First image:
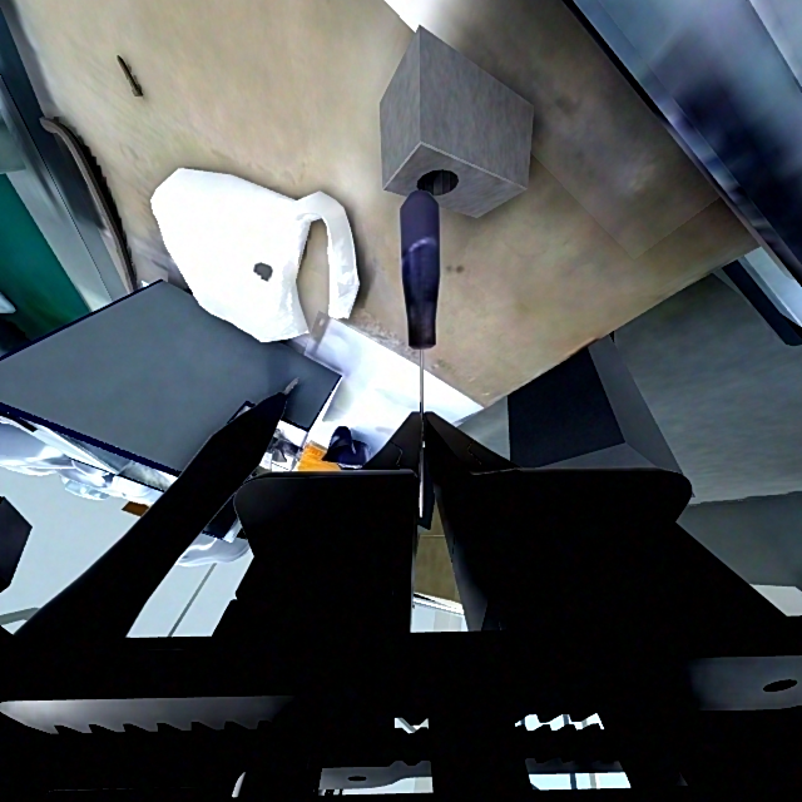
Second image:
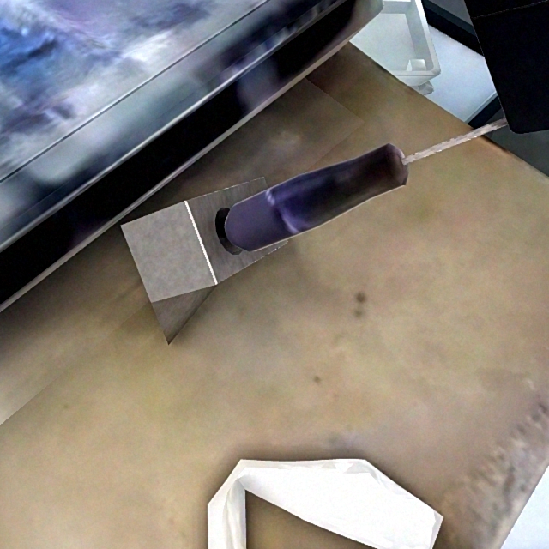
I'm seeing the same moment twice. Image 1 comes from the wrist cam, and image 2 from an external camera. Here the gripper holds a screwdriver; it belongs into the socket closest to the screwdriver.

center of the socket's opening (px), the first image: (437, 183)
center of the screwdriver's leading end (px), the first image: (419, 198)
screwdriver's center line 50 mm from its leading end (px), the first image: (421, 331)
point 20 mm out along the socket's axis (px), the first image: (437, 240)
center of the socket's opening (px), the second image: (230, 231)
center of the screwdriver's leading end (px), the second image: (234, 232)
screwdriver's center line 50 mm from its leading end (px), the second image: (376, 173)
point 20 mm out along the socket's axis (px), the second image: (281, 214)
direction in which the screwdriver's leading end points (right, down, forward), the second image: [-0.80, 0.27, 0.53]
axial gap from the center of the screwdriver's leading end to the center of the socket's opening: 7 mm
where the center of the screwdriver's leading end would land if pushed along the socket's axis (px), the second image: (217, 237)
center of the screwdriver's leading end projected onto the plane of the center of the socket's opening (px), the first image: (419, 178)
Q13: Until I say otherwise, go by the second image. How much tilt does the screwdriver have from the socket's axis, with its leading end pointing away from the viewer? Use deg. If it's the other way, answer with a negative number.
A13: 2
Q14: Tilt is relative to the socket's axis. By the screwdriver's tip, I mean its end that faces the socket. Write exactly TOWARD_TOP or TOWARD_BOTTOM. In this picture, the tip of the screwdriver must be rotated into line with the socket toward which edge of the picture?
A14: TOWARD_TOP
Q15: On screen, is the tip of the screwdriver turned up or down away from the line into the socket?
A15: down
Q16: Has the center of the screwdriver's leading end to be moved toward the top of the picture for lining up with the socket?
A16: yes
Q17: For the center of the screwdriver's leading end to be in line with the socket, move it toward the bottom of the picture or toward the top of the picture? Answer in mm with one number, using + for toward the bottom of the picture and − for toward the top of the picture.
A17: -1
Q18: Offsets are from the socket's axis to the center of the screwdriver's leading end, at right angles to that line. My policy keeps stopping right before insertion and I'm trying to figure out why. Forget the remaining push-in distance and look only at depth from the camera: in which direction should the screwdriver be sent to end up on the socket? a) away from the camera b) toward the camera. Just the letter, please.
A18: a
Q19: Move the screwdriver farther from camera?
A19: Yes
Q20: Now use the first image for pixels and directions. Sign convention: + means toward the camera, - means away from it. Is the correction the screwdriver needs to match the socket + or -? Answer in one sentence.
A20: The correction is -.
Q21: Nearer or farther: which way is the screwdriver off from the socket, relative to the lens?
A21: Nearer
